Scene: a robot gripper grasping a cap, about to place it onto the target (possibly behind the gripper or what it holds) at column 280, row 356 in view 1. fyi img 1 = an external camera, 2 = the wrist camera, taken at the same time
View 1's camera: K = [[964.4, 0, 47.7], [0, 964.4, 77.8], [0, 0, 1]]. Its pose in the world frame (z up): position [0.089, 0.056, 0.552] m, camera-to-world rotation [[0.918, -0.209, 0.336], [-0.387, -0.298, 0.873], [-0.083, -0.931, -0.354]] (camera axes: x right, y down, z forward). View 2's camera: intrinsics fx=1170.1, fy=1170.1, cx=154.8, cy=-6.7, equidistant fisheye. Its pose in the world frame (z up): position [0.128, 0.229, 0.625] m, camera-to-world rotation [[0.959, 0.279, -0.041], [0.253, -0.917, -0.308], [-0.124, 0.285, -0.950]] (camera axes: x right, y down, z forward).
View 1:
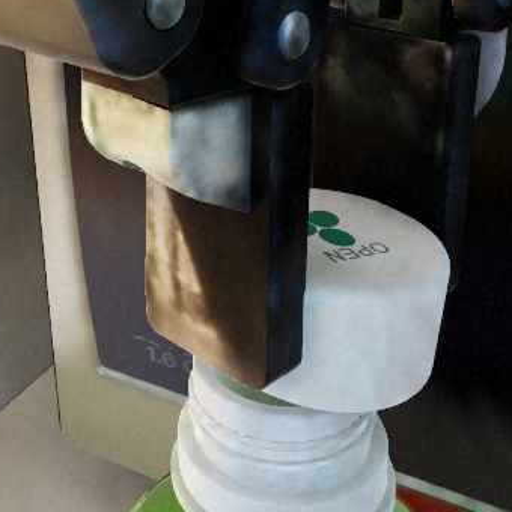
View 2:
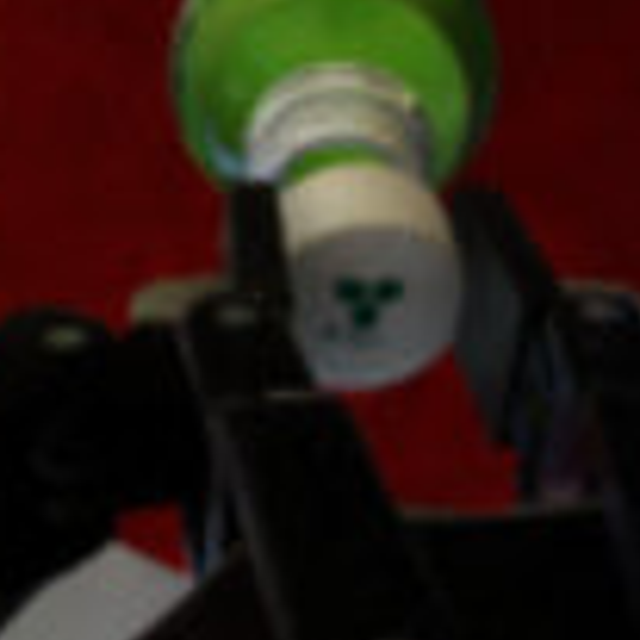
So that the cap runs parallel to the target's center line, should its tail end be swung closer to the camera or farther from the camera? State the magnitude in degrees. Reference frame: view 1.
2° closer
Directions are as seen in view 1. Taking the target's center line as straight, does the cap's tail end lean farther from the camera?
Yes
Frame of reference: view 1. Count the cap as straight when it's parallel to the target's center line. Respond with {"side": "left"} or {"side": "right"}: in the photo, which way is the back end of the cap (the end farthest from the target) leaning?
{"side": "right"}
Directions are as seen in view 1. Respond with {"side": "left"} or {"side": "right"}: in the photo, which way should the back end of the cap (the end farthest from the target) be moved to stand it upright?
{"side": "left"}
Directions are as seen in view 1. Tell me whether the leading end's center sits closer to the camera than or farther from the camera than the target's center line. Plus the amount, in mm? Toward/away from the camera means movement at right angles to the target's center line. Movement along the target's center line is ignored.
2 mm closer
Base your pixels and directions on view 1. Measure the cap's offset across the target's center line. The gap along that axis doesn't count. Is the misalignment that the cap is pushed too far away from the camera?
No
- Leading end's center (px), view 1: (315,345)
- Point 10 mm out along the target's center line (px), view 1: (280,296)
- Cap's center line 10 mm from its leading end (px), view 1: (325,282)
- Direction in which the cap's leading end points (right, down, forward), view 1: [-0.03, 0.94, 0.34]
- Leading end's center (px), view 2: (351,245)
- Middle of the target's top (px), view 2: (341,207)
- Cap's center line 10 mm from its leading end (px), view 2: (359,282)
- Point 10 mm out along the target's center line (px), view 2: (342,238)
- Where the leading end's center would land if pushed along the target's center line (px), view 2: (350,234)
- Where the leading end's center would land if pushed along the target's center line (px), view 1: (315,366)
